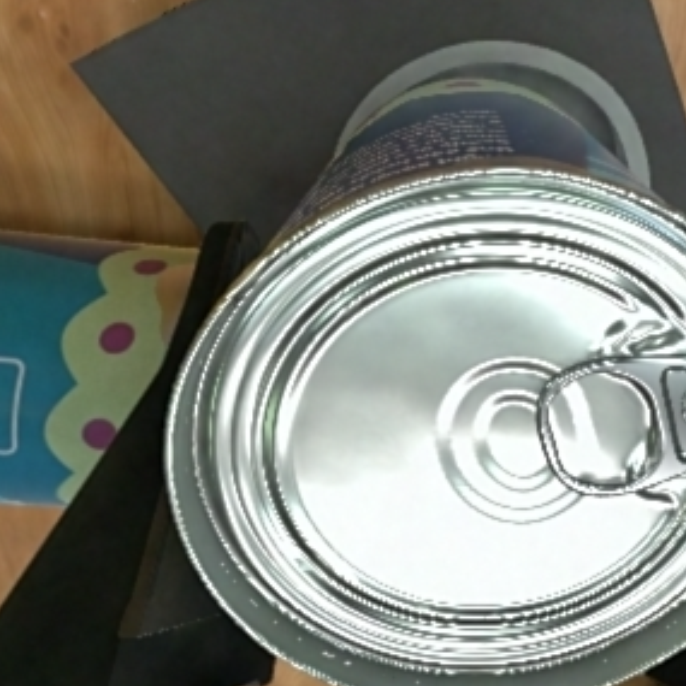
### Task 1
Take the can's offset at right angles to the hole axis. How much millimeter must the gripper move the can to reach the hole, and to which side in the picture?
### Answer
7.1 mm to the right
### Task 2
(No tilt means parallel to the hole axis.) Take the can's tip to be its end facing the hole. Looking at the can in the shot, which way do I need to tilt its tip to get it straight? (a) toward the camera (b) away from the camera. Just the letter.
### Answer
a
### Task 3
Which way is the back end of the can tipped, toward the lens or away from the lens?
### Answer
Toward the lens
